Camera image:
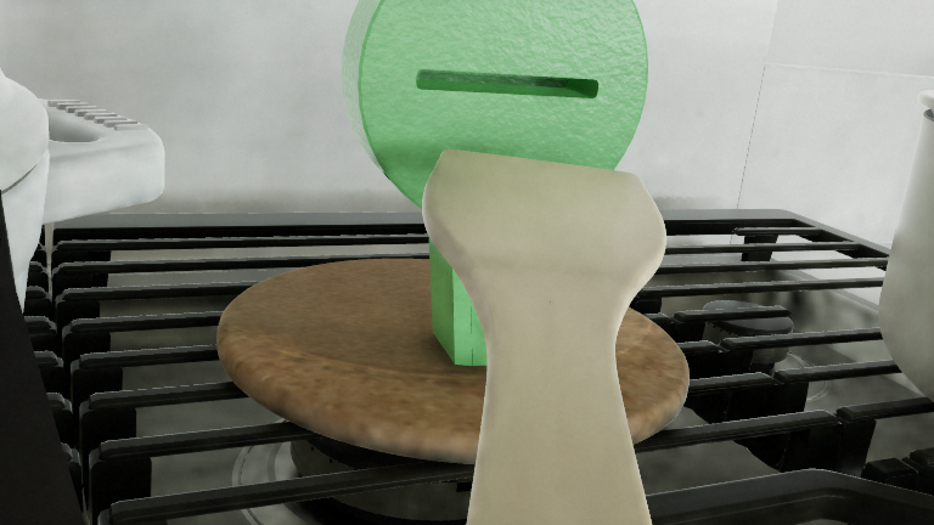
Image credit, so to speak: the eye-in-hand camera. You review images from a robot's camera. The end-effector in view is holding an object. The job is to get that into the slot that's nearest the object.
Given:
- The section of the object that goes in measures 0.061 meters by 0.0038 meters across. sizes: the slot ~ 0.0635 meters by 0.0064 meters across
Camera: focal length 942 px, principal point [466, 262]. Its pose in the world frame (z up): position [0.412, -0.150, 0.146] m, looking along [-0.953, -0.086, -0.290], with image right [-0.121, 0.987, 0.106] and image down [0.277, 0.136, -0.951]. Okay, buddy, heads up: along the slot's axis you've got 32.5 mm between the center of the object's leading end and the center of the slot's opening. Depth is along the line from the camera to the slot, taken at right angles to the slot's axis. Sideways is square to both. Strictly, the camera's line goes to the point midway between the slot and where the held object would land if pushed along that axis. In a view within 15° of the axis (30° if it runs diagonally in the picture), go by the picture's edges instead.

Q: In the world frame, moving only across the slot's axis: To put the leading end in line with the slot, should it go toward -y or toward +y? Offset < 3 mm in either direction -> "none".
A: none

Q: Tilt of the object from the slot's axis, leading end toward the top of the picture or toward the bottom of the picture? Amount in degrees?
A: Up, 11°

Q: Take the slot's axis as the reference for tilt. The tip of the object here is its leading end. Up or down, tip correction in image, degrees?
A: Down 11°

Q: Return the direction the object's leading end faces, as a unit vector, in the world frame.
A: [-1.00, -0.07, 0.07]

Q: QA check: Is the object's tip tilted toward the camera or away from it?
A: The tip is tilted 17° away from the camera.

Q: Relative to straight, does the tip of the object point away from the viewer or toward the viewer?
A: away

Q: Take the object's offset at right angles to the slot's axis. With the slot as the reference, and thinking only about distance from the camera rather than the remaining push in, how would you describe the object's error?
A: Further from the camera than the target

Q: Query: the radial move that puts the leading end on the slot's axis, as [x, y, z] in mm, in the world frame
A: [0.3, -0.7, 19.5]

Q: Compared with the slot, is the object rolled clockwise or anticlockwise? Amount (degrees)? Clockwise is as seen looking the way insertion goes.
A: Clockwise, 1°
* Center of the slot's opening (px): [510, 84]
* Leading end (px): [540, 164]
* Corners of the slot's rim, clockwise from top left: [416, 68], [599, 79], [597, 98], [415, 89]
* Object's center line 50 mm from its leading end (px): [542, 213]
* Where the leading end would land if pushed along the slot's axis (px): [505, 143]
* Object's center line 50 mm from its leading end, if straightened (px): [610, 205]
